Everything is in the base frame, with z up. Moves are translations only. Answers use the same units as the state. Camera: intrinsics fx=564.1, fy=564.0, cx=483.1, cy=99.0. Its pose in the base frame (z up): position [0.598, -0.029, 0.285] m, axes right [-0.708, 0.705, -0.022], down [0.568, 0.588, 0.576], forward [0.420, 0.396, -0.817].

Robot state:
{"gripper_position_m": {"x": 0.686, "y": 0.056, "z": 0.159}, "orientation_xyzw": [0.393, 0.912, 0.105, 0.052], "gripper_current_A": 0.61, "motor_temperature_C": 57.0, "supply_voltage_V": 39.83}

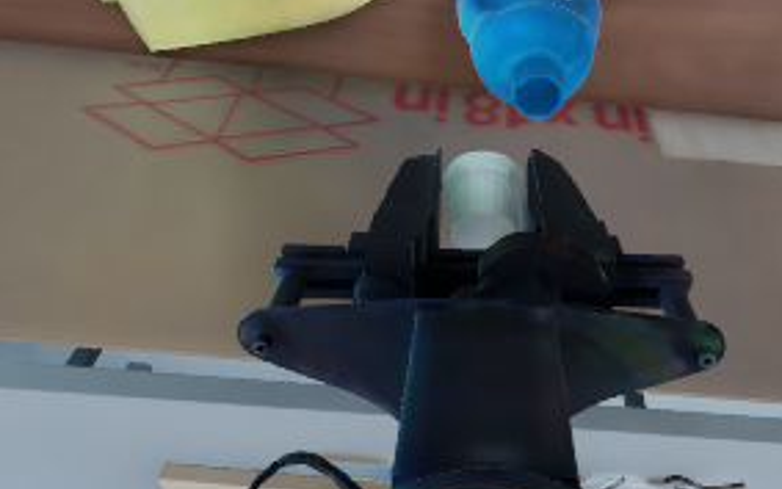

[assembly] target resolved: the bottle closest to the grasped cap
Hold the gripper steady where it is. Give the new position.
{"x": 0.686, "y": 0.056, "z": 0.159}

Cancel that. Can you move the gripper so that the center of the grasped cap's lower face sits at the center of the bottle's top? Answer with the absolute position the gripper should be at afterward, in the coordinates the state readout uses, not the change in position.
{"x": 0.667, "y": 0.064, "z": 0.123}
